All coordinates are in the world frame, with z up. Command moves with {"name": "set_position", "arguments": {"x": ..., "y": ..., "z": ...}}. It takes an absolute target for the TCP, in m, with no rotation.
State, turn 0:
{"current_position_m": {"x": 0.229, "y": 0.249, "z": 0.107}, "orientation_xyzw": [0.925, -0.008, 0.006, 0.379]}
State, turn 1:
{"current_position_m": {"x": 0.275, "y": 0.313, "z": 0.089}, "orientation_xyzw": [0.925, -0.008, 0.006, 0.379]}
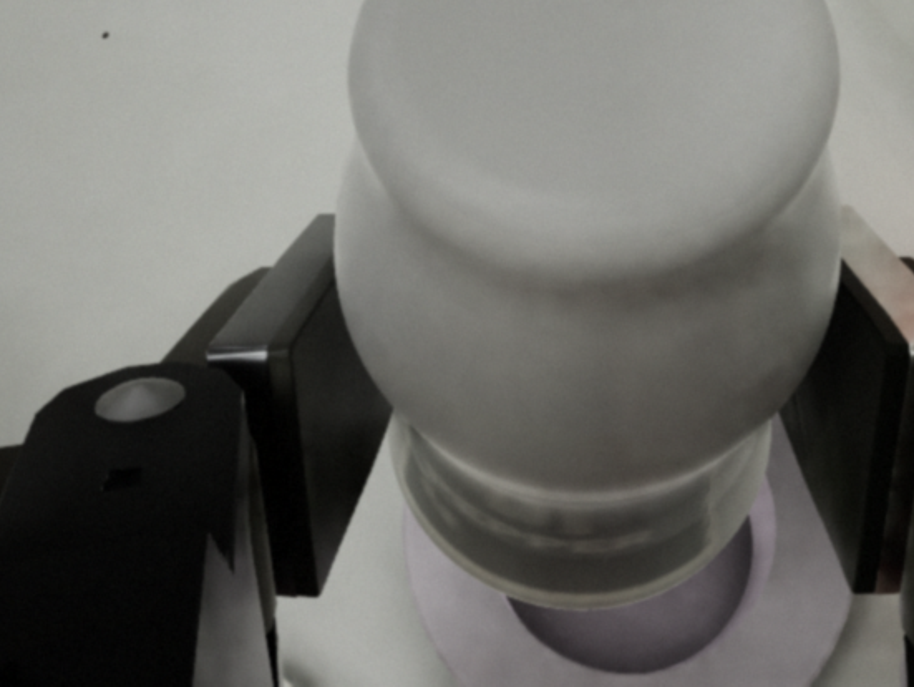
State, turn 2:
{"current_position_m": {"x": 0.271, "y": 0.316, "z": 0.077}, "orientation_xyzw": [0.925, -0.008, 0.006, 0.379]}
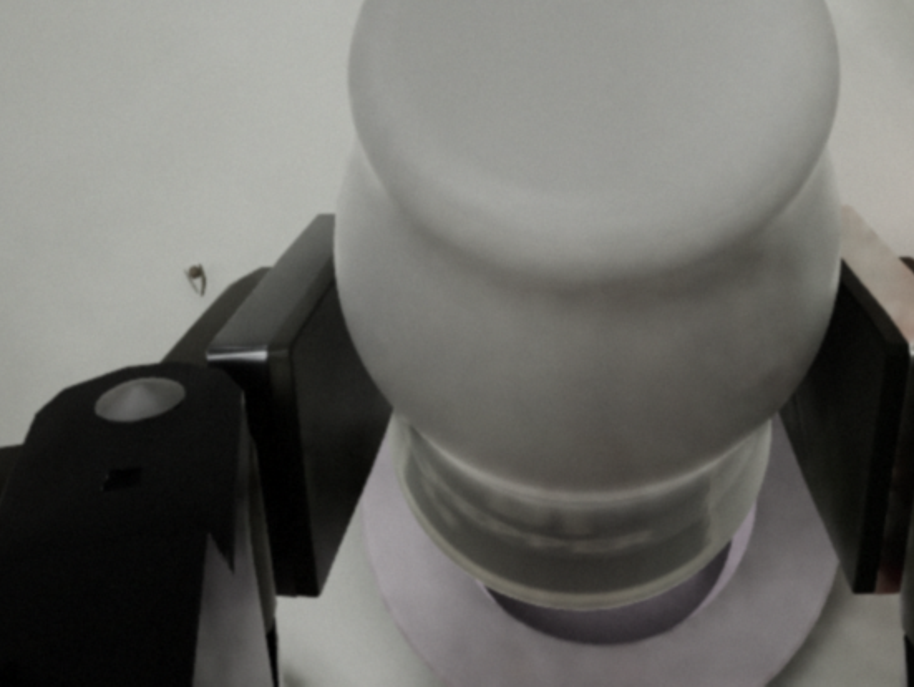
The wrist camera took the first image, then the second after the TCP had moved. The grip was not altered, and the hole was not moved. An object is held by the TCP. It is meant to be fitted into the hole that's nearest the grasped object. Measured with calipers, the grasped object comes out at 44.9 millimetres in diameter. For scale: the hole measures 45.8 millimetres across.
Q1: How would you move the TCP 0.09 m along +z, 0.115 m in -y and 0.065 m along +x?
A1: {"name": "set_position", "arguments": {"x": 0.336, "y": 0.201, "z": 0.167}}

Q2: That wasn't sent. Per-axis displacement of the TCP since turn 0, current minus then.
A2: {"x": 0.042, "y": 0.067, "z": -0.030}

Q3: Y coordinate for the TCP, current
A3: 0.316
